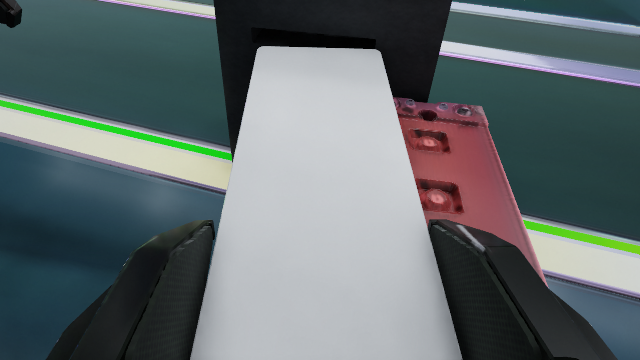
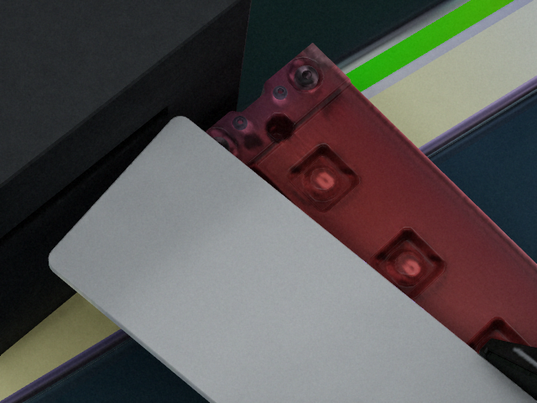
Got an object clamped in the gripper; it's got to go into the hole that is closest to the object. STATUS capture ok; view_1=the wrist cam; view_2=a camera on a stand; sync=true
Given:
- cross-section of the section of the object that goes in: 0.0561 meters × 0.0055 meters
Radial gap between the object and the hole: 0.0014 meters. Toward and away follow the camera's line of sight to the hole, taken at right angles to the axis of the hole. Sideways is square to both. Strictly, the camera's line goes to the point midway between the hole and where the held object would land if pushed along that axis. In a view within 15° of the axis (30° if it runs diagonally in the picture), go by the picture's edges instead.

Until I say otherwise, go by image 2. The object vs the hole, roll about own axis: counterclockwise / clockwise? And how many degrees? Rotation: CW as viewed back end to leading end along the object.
0 degrees

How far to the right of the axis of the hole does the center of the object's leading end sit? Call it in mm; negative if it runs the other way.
3.5

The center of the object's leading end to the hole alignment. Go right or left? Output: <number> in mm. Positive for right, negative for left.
-3.5

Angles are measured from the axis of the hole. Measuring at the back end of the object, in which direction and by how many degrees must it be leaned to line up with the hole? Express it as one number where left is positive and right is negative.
+8°

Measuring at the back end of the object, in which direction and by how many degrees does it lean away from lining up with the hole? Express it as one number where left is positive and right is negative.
-8°

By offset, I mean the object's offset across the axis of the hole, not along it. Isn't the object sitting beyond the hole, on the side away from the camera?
Yes

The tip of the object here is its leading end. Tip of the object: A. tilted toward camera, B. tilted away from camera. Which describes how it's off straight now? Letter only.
A

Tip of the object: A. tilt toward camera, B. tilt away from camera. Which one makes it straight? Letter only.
B
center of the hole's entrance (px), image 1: (312, 41)
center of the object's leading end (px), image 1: (319, 52)
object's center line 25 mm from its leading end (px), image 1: (319, 80)
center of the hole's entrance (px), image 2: (85, 176)
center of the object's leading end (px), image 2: (112, 186)
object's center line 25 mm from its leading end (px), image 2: (183, 244)
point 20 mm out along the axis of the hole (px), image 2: (134, 229)
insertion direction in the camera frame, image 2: [-0.68, -0.71, 0.20]
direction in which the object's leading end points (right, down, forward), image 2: [-0.77, -0.63, 0.09]
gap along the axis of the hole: 6.0 mm
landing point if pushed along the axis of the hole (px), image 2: (97, 170)
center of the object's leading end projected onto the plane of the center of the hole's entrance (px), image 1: (320, 47)

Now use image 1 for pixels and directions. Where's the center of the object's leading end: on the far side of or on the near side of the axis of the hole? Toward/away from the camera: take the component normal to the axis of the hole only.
far side
